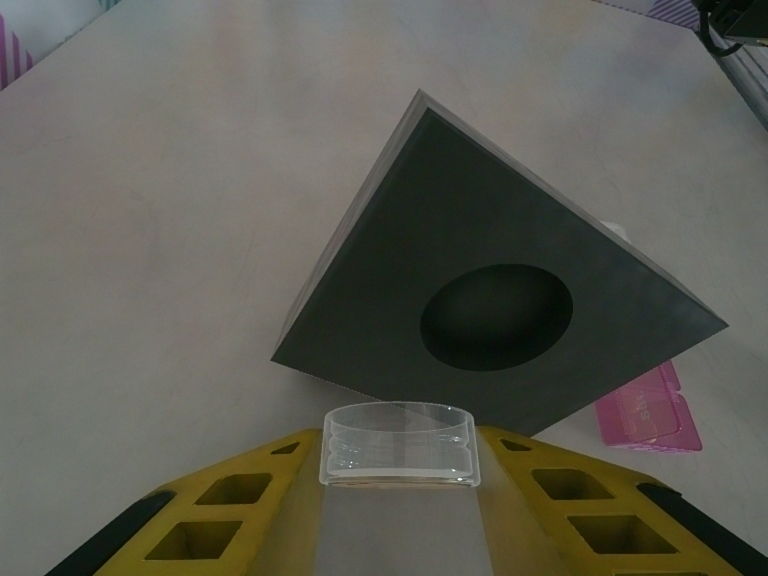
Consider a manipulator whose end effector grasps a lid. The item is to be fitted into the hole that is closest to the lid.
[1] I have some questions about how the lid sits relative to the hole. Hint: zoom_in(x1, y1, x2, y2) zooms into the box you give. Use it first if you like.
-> zoom_in(180, 106, 650, 576)
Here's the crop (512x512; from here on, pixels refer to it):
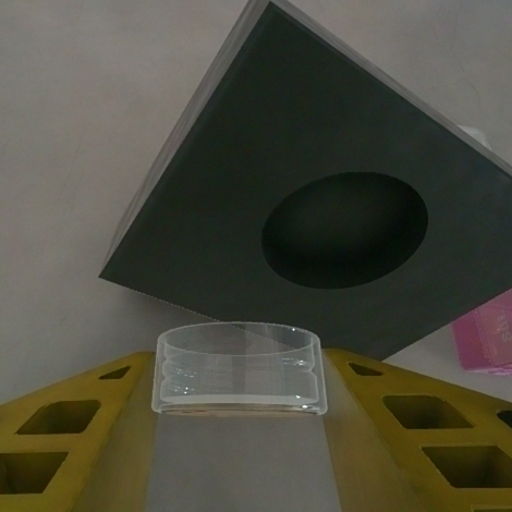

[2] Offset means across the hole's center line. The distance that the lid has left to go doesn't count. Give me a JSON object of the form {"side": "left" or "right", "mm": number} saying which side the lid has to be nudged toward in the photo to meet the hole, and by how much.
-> {"side": "right", "mm": 29.0}

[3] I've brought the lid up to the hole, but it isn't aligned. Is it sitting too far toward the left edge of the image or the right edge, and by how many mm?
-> The left edge, 29.0 mm

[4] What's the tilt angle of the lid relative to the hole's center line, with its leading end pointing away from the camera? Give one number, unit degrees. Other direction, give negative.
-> -18

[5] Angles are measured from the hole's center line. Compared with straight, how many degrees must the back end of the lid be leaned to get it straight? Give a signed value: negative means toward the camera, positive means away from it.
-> -18°

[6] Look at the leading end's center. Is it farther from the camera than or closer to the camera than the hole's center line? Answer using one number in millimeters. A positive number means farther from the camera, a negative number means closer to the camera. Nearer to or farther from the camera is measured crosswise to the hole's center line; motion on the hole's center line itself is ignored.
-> +13.9

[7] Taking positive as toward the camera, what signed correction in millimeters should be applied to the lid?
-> +13.9 mm
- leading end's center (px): (238, 341)
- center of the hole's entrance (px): (342, 238)
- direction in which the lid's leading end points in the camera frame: [0.01, -0.84, 0.54]
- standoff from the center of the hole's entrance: 16.0 mm
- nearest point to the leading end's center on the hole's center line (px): (361, 292)
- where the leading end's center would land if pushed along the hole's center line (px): (236, 288)
